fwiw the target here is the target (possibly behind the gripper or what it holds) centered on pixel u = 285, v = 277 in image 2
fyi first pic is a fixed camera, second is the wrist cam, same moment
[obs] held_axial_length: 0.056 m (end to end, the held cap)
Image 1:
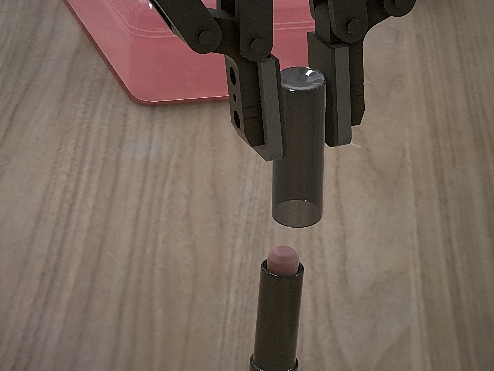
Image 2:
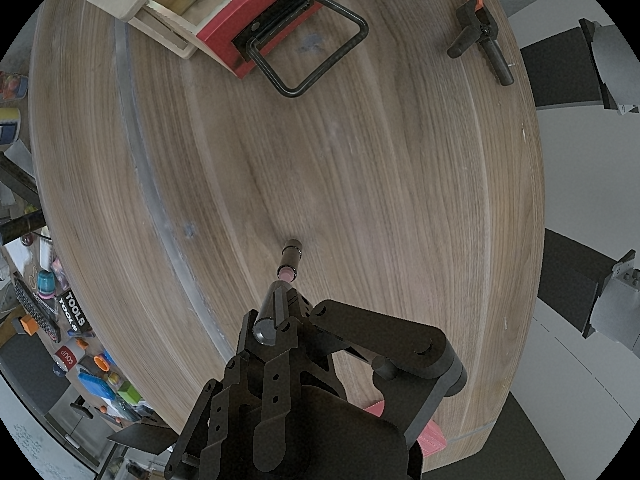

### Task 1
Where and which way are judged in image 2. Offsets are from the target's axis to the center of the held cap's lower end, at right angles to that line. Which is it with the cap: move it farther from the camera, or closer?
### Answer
Move it closer to the camera, 5.7 mm.

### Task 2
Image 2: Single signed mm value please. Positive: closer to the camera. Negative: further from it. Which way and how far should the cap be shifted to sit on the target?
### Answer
5.7

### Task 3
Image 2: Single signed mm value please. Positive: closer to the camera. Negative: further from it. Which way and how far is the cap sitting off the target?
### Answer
-5.7

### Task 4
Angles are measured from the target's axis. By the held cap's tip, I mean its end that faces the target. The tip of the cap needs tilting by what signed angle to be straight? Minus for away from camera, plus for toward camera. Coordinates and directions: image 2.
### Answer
+7°

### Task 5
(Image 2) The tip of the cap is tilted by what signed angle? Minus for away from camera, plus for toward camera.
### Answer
-7°

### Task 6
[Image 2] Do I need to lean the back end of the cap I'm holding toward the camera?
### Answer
No.

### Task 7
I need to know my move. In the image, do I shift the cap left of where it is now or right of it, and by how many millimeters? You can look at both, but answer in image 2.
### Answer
Right of it, 0.7 mm

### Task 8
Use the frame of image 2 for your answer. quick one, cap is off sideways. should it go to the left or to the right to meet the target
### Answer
to the right
